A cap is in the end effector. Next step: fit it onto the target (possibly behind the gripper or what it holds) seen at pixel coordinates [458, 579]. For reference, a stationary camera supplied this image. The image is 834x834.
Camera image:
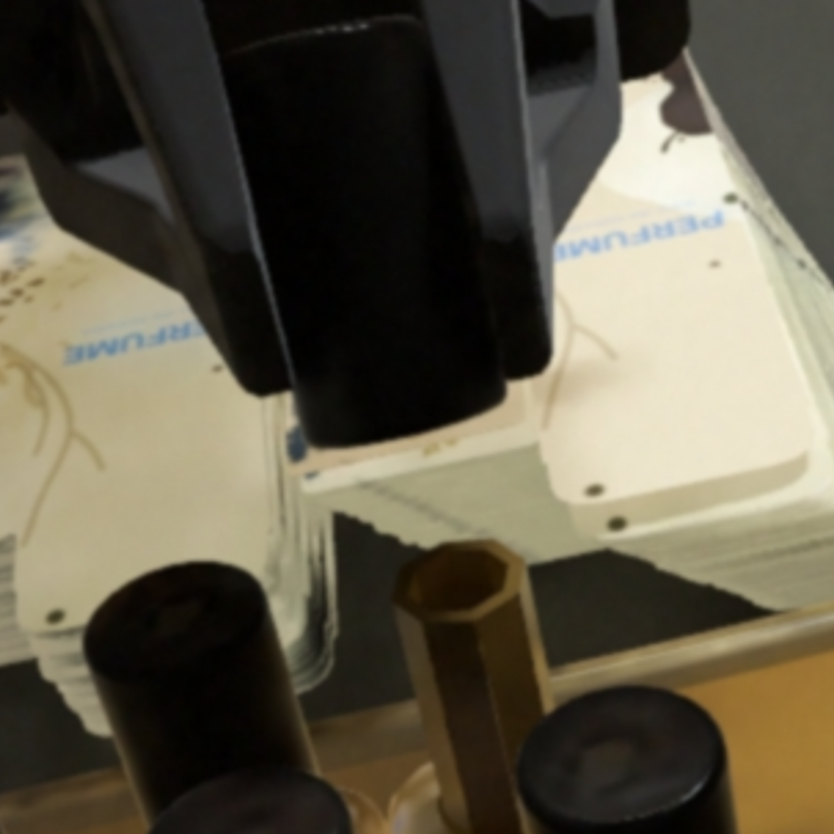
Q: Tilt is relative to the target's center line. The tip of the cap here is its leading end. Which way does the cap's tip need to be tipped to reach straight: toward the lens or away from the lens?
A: Away from the lens, by 25°.
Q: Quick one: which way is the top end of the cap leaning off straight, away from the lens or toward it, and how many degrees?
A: Away from the lens, 25°
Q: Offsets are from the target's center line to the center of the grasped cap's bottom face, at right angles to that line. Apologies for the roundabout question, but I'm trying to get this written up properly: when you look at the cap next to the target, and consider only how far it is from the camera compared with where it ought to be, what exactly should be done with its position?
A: Move it farther from the camera
